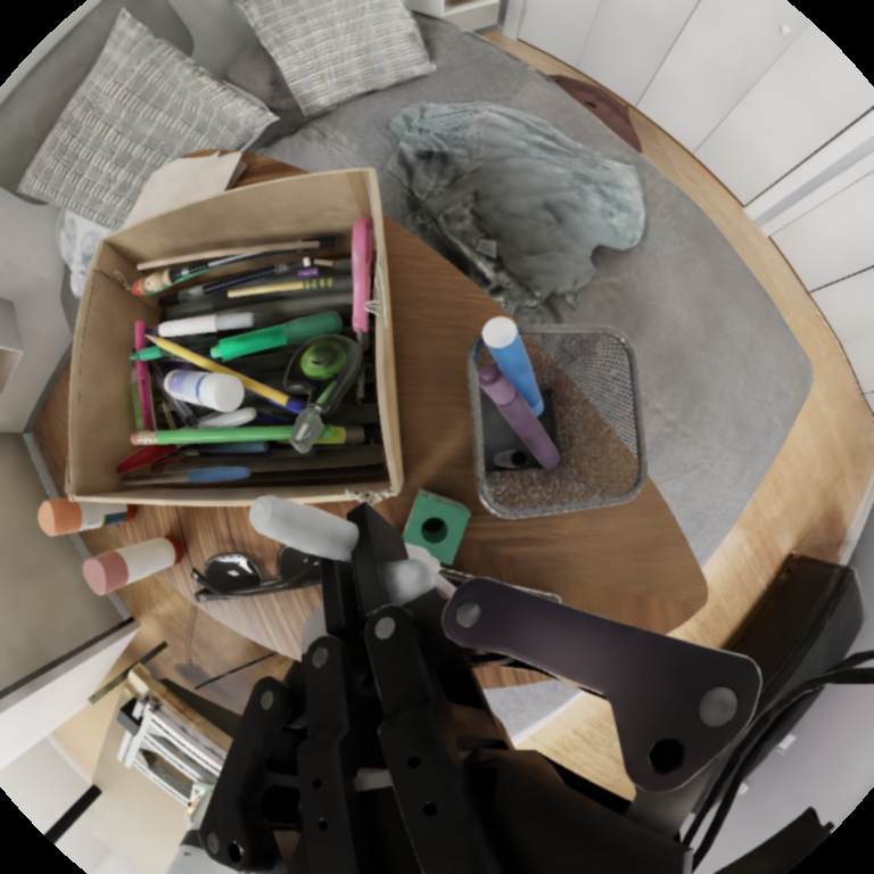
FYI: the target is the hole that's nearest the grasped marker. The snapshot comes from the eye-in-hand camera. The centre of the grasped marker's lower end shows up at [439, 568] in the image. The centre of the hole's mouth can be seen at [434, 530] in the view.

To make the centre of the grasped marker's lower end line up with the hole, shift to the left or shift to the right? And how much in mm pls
1 mm right
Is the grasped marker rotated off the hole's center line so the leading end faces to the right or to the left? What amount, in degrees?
23° right
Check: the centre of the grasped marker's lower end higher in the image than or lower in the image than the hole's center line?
Lower
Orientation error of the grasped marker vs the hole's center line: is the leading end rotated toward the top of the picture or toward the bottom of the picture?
Down
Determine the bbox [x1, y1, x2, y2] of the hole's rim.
[421, 517, 447, 543]
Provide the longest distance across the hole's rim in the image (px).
27
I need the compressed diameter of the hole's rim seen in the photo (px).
26
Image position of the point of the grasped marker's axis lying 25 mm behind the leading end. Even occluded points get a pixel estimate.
[417, 562]
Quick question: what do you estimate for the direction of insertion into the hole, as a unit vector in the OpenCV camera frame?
[-0.04, 0.06, 1.00]
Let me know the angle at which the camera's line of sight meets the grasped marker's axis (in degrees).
21
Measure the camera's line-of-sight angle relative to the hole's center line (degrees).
10
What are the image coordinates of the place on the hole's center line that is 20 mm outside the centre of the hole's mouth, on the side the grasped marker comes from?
[435, 536]
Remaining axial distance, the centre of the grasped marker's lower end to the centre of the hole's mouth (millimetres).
Hard to tell when looking along the axis: about 52 to 78 mm. A look from the side would help.
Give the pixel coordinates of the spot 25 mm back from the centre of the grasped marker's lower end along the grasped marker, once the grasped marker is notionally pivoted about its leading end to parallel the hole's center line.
[442, 585]
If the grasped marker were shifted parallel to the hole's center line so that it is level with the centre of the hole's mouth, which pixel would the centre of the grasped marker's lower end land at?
[433, 537]
